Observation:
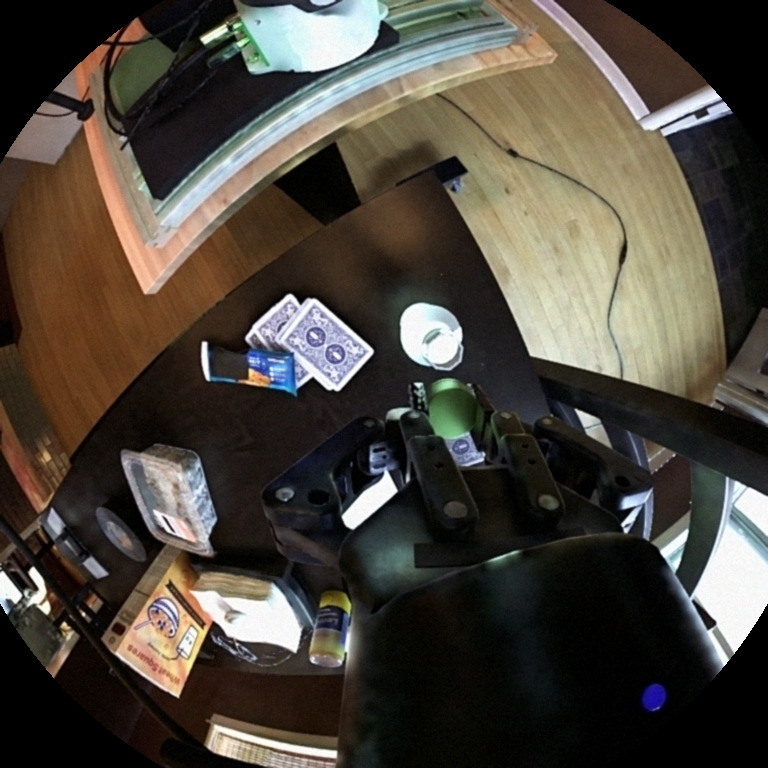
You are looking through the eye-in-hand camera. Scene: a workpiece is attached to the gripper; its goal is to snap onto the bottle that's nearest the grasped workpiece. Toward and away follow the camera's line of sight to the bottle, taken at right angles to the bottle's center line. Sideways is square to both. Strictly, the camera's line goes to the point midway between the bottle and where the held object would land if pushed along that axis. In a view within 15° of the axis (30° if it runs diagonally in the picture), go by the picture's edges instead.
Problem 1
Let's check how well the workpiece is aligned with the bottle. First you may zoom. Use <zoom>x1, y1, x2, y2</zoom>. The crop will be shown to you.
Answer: <zoom>350, 330, 510, 490</zoom>
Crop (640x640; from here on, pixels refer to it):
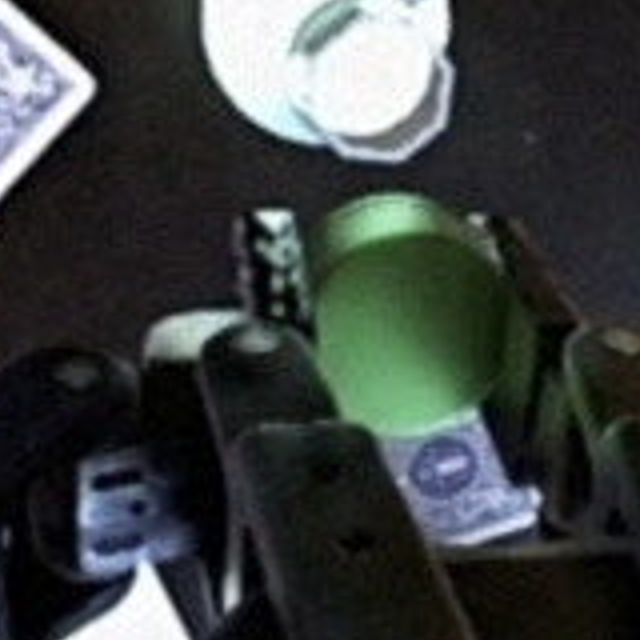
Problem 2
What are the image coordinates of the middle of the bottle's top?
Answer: (380, 90)
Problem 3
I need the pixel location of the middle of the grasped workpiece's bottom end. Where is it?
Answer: (386, 294)
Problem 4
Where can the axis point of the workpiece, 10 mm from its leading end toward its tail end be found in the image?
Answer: (399, 322)
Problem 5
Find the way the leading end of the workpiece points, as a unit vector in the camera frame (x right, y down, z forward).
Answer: [0.03, -0.29, 0.96]
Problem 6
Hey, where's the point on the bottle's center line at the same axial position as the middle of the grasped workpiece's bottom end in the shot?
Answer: (409, 127)
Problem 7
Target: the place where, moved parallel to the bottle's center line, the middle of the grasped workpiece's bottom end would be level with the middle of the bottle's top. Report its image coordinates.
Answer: (361, 238)
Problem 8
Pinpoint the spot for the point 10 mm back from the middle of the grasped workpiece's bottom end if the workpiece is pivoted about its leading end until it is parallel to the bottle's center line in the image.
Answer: (399, 322)
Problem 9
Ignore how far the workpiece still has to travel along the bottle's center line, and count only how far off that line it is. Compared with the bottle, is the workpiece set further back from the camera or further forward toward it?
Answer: Further back
